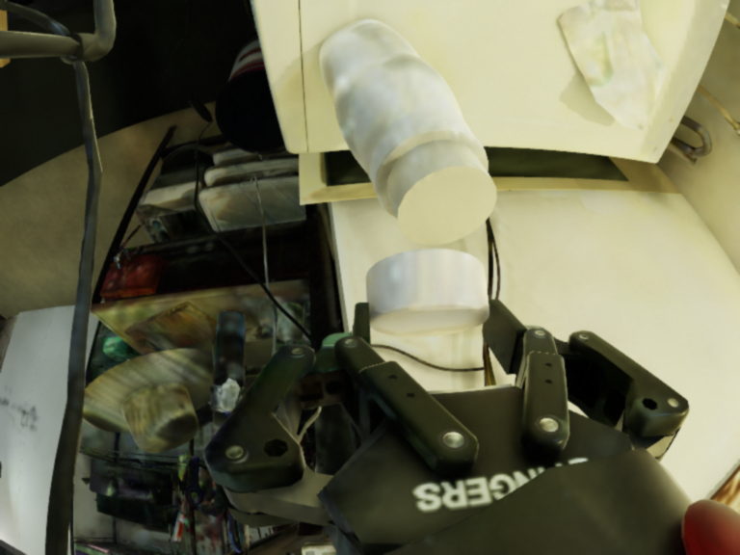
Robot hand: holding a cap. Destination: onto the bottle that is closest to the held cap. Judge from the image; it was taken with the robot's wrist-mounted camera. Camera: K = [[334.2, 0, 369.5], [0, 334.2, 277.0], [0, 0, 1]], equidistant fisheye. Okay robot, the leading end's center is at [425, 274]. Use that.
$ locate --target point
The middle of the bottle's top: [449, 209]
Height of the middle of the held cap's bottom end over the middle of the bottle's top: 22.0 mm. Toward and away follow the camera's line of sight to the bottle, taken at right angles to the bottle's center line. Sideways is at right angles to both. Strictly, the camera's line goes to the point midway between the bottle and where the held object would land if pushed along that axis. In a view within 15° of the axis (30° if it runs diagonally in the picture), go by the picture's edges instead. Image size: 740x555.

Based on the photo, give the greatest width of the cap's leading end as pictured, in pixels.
118
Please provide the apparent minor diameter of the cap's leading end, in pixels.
47
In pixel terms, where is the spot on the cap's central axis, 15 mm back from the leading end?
[427, 302]
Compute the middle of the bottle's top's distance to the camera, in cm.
17.6 cm
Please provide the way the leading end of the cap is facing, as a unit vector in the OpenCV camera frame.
[-0.01, -0.92, 0.39]
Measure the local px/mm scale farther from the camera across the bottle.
1.3
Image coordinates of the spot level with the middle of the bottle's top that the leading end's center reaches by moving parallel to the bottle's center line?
[414, 243]
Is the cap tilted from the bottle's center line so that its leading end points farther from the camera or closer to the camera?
closer
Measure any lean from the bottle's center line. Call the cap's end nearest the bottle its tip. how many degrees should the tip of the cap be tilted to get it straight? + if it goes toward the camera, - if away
-8.4°
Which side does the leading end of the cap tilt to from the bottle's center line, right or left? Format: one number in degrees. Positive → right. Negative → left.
13.9
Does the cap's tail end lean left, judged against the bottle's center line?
yes
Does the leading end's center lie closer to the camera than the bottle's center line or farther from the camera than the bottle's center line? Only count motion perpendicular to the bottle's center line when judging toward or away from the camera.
farther
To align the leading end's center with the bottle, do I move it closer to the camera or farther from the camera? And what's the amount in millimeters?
15.2 mm closer
